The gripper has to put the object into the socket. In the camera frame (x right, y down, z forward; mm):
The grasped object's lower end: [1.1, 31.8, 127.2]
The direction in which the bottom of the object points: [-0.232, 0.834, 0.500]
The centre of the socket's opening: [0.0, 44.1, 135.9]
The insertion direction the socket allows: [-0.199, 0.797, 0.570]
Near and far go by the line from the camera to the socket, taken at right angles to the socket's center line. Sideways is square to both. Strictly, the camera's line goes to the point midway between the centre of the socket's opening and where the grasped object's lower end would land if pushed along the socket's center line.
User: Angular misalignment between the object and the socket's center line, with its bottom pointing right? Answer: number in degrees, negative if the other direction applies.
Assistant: -1
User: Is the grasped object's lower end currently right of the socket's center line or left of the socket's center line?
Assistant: left
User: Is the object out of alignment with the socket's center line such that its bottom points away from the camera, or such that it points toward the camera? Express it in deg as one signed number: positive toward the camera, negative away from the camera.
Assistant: +5
